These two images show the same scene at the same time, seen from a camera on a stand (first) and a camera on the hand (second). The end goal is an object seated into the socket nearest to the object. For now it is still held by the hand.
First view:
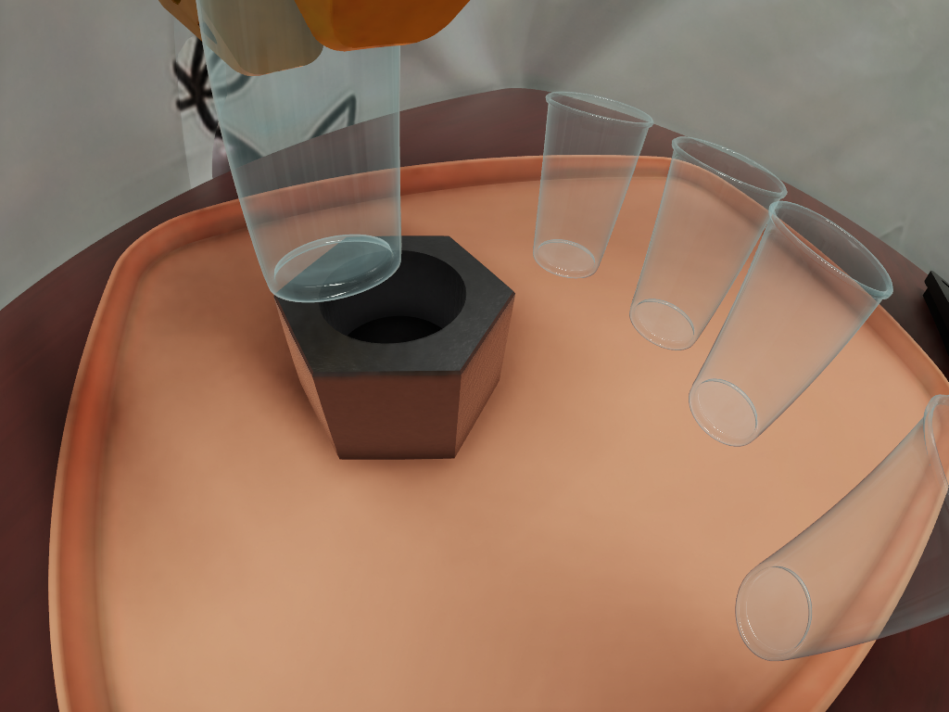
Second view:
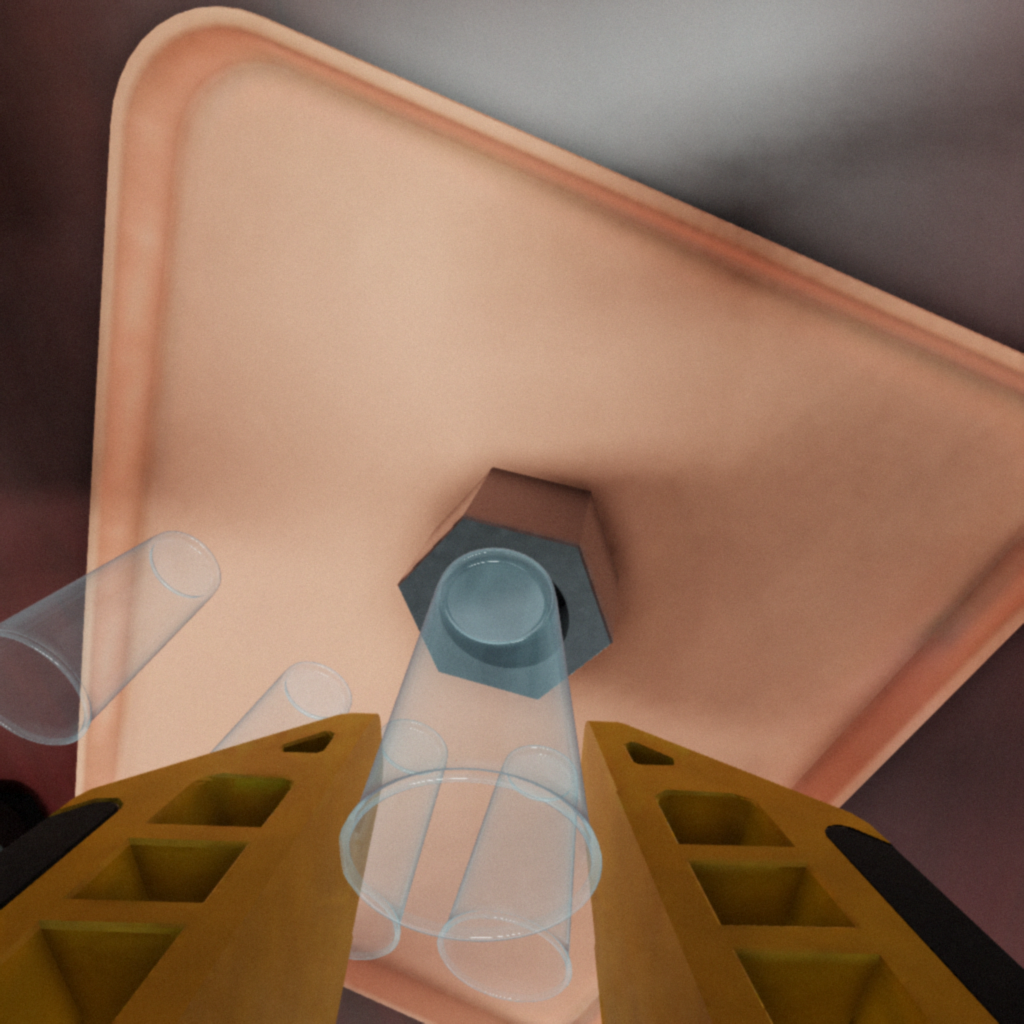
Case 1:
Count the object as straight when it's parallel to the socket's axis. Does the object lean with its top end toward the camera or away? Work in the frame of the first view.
away
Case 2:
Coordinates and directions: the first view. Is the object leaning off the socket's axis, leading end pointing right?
yes
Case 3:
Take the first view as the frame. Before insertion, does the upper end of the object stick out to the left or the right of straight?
left
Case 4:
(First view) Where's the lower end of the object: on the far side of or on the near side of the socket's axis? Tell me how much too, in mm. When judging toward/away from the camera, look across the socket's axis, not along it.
near side, 4.8 mm
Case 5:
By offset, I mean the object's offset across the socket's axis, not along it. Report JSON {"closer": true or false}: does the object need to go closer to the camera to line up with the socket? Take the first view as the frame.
{"closer": false}
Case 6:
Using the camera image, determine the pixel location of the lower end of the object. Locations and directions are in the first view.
(333, 266)
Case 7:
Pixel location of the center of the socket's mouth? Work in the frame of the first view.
(391, 290)
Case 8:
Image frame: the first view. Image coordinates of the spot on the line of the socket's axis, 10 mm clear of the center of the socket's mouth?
(389, 247)
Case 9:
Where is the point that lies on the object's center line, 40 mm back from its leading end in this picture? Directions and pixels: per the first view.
(301, 23)
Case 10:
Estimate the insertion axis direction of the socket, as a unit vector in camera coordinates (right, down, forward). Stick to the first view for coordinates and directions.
[-0.08, 0.68, 0.72]
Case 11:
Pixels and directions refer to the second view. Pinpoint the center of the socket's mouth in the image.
(502, 614)
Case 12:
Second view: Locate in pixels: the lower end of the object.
(496, 598)
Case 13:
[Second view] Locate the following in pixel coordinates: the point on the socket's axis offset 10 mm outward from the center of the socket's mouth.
(492, 642)
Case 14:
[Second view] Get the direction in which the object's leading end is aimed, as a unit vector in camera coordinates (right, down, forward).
[0.04, -0.47, 0.88]
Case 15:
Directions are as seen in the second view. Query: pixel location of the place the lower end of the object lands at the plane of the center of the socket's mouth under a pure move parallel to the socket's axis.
(507, 571)
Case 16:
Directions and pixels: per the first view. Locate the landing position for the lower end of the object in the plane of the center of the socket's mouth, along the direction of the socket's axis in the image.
(341, 312)
